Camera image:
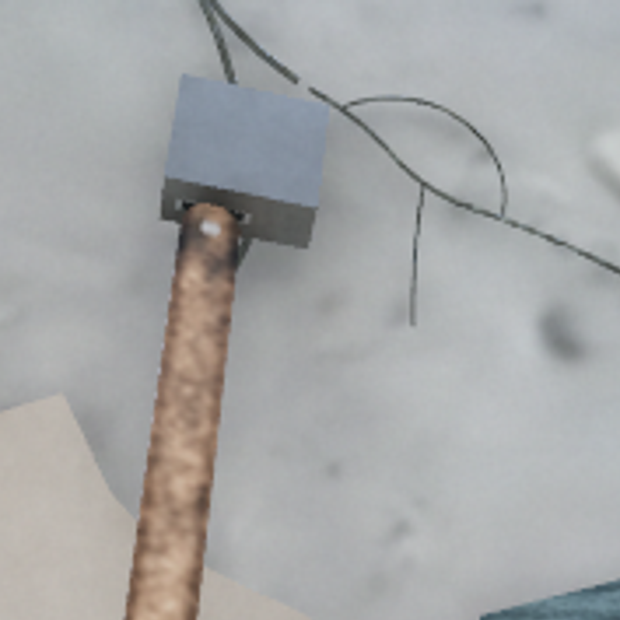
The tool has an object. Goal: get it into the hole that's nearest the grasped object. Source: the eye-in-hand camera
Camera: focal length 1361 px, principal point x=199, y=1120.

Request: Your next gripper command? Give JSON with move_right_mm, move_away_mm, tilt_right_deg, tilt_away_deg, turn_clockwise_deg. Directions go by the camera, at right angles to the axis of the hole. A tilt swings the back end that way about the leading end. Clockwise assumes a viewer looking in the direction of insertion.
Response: {"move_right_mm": 0.0, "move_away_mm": 1.7, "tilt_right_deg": -1, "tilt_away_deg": 7, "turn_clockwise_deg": -2}

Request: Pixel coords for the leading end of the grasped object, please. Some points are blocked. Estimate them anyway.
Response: x=213, y=208

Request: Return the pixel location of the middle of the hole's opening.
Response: x=212, y=211

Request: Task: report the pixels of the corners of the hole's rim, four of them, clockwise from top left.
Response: x=182, y=201, x=244, y=213, x=243, y=221, x=181, y=208

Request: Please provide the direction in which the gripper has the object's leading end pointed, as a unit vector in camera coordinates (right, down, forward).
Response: [0.08, -0.90, 0.43]

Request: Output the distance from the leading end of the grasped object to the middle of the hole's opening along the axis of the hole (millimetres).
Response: 1 mm

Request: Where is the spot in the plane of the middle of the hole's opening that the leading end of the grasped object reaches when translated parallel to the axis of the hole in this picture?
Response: x=213, y=203

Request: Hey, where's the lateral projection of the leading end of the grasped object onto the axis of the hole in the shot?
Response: x=212, y=216

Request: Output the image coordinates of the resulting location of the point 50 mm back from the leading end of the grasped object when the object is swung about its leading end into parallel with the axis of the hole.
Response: x=183, y=403
